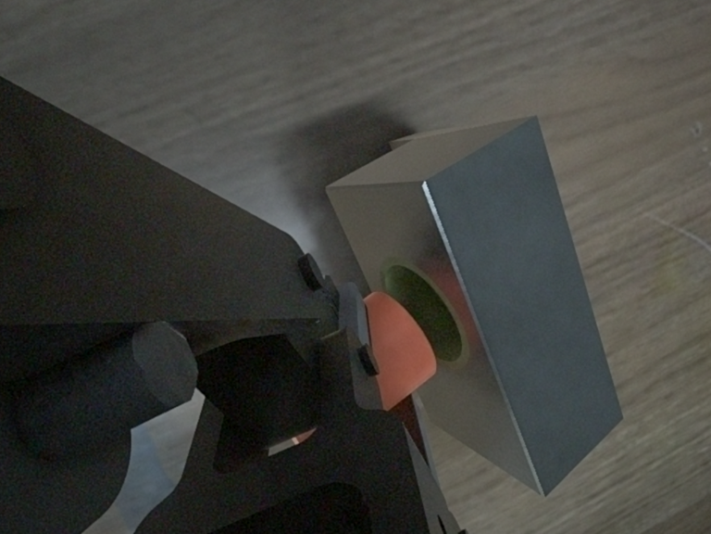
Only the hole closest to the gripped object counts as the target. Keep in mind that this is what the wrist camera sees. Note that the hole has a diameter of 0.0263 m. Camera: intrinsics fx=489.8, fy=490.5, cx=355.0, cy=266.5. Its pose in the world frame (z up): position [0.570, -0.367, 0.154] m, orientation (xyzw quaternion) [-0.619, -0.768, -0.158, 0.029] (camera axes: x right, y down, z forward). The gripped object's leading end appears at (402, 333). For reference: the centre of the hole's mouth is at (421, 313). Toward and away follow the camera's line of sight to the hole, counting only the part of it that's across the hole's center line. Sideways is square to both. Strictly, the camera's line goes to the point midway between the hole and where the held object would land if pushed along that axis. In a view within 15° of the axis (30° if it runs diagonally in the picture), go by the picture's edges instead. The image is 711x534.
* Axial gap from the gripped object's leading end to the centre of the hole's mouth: 2.9 mm
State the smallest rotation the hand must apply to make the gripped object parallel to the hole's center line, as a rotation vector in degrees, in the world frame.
[-1, -1, -2]
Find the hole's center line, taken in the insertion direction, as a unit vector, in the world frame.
[-0.61, 0.76, -0.24]
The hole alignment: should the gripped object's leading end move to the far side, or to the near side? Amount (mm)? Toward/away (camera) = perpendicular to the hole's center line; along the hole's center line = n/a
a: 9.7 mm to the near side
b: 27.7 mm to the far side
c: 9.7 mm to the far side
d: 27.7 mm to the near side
a
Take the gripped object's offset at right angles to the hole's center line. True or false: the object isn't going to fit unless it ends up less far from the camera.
True
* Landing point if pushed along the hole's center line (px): (411, 326)
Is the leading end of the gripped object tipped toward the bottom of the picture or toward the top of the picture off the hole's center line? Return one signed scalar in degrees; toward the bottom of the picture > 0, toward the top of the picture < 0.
-1.0
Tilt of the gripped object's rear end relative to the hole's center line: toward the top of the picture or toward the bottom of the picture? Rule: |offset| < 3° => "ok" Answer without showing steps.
ok
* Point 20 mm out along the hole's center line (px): (353, 362)
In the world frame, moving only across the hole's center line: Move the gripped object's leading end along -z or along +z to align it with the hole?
+z
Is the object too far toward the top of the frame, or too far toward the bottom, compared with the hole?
Too far toward the bottom
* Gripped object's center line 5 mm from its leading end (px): (387, 344)
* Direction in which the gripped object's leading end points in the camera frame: [0.79, -0.52, 0.32]
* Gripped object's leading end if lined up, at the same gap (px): (411, 320)
